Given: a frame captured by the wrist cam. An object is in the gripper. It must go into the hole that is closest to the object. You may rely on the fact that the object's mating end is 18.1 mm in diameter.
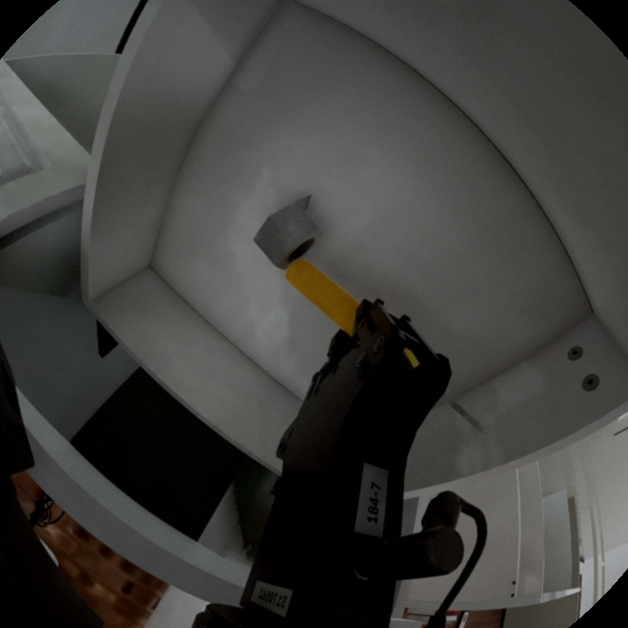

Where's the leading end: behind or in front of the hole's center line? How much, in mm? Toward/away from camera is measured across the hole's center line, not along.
Unclear from this view: probably between 1.0 mm in front and 9.0 mm behind. A closer look or another angle would help.
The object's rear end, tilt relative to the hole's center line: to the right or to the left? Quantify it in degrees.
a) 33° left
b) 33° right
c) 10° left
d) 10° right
d
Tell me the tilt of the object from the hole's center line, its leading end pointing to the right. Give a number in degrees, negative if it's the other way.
-10
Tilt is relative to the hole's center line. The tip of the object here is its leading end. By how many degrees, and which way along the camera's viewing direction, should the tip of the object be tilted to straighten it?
3° toward the camera
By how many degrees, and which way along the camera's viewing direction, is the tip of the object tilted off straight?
3° away from the camera
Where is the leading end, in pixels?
[291, 266]
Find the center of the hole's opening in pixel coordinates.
[300, 250]
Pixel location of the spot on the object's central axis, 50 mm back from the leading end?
[354, 318]
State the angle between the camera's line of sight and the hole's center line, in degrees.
75°
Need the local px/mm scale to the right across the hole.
1.6
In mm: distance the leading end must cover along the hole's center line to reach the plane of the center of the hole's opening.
3.4 mm
